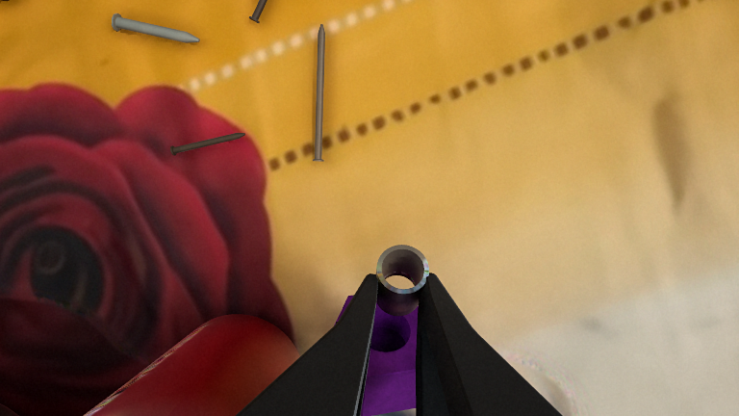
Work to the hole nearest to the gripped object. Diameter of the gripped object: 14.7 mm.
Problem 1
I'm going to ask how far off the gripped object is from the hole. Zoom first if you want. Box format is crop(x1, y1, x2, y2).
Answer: crop(290, 200, 480, 390)
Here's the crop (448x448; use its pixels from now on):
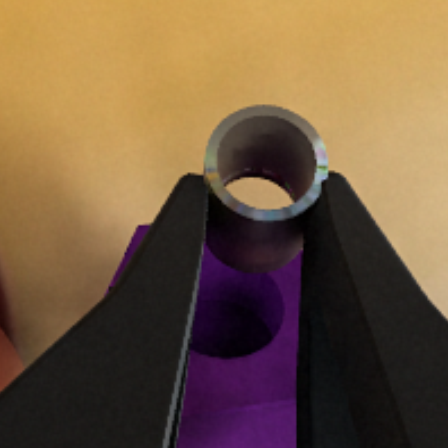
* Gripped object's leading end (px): (253, 219)
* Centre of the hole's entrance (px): (222, 304)
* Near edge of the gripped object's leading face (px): (246, 273)
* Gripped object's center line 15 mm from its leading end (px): (263, 177)
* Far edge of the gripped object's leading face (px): (260, 168)
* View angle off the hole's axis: 36.6°
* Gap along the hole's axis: 16.0 mm
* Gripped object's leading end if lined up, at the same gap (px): (231, 230)
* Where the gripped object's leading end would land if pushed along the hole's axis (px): (243, 293)
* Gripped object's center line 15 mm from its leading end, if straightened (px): (265, 140)
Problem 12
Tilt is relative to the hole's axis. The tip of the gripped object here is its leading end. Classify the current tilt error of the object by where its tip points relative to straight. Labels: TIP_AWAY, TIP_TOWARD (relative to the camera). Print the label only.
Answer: TIP_AWAY
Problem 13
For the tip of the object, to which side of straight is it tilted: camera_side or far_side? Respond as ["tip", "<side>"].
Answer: ["tip", "far_side"]
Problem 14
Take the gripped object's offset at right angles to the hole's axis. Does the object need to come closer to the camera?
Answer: Yes.
